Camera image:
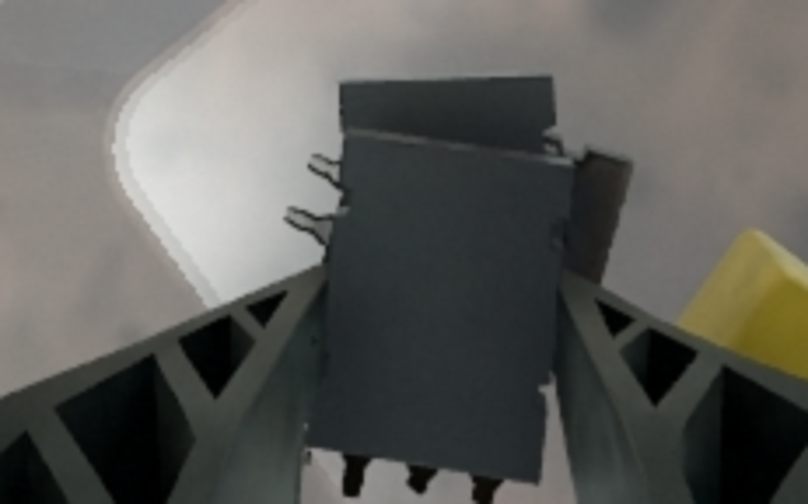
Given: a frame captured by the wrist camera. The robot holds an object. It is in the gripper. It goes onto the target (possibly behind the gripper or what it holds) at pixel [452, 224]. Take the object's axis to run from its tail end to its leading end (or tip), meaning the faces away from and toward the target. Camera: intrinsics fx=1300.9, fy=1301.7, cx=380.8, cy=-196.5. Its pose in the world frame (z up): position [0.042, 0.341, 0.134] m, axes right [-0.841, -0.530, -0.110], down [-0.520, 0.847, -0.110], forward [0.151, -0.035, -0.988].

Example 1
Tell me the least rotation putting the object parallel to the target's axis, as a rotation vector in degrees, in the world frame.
[-2, 1, 0]

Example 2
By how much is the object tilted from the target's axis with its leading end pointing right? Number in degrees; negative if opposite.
-1.7

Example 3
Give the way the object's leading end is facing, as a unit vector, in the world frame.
[0.02, 0.03, -1.00]

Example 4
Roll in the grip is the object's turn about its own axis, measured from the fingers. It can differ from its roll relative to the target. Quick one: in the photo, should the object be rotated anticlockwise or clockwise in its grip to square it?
It should be rotated anticlockwise in its grip.

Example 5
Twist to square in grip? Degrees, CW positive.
-7.1°

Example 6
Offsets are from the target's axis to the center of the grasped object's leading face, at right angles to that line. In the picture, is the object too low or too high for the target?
It's too low in the picture.

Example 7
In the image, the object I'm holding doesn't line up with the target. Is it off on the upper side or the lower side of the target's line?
lower

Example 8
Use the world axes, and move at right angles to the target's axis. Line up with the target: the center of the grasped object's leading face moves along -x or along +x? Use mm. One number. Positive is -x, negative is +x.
-2

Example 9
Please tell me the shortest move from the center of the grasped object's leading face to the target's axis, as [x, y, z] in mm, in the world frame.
[2.0, -4.7, 0.0]

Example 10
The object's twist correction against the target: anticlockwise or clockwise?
The twist correction is anticlockwise.

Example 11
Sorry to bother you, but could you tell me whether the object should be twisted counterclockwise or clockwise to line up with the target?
Counterclockwise

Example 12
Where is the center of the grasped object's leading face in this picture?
(441, 291)

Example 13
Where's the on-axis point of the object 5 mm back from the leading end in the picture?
(439, 306)

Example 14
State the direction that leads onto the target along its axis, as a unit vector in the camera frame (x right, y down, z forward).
[0.11, 0.11, 0.99]

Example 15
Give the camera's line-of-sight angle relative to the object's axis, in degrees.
13.6 degrees

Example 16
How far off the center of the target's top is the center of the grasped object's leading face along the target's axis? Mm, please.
Can't tell exactly from nearly end-on: about 0 to 8 mm. A look from the side would help.

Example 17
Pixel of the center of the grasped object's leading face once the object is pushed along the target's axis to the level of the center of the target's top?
(443, 282)

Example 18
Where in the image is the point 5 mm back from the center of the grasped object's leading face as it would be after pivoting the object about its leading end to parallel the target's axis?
(437, 307)
